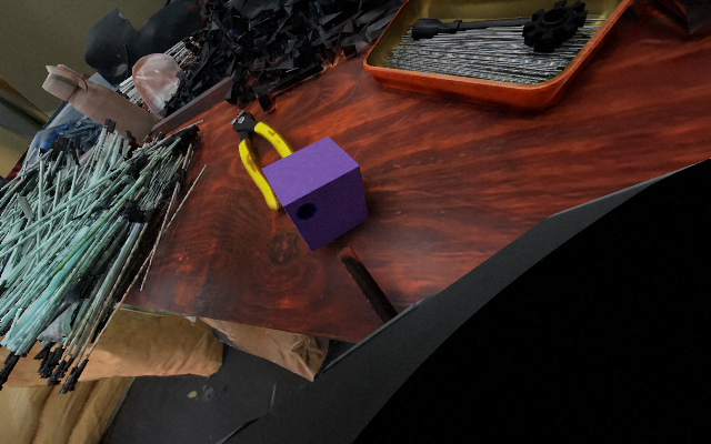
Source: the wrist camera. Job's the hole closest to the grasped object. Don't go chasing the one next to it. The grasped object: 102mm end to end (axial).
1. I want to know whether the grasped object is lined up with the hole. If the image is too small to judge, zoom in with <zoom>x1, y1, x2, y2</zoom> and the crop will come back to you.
<zoom>270, 180, 410, 320</zoom>
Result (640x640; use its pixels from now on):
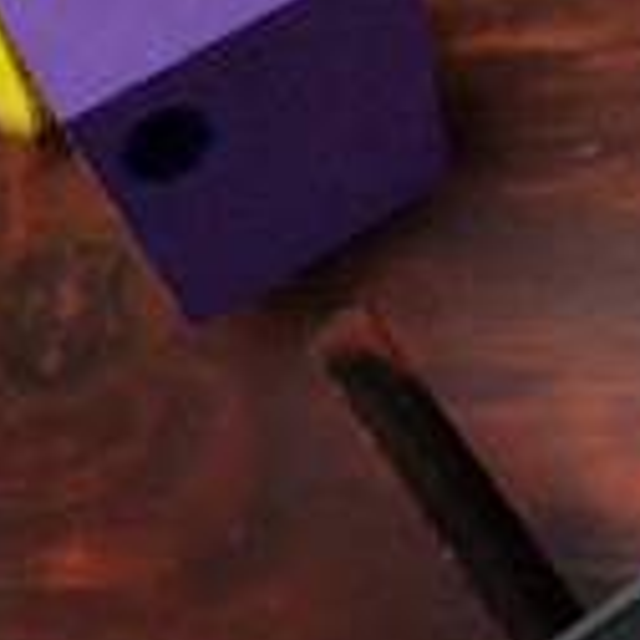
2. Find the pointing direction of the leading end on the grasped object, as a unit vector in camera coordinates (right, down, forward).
[-0.57, -0.75, 0.34]
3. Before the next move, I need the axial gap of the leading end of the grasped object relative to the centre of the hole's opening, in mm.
28
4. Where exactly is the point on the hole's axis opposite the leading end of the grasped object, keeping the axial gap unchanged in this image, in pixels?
(279, 315)
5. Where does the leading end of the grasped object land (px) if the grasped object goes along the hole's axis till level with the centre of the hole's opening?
(222, 160)
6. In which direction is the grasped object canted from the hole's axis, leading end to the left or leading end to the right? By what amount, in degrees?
0°
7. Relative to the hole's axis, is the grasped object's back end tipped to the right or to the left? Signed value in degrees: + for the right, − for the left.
0
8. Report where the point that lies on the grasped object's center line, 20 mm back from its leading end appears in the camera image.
(447, 483)
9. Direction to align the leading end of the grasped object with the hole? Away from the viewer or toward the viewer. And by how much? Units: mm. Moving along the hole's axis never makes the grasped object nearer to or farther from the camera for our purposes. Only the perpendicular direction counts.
7 mm toward
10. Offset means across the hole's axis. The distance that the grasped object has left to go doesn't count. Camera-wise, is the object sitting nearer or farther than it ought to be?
farther
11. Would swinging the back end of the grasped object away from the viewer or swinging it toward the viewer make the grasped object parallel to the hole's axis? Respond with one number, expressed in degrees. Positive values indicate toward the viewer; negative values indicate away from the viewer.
15
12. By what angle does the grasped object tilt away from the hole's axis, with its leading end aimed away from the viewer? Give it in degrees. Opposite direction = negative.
-15
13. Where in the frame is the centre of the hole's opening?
(167, 145)
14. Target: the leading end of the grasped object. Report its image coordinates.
(335, 322)
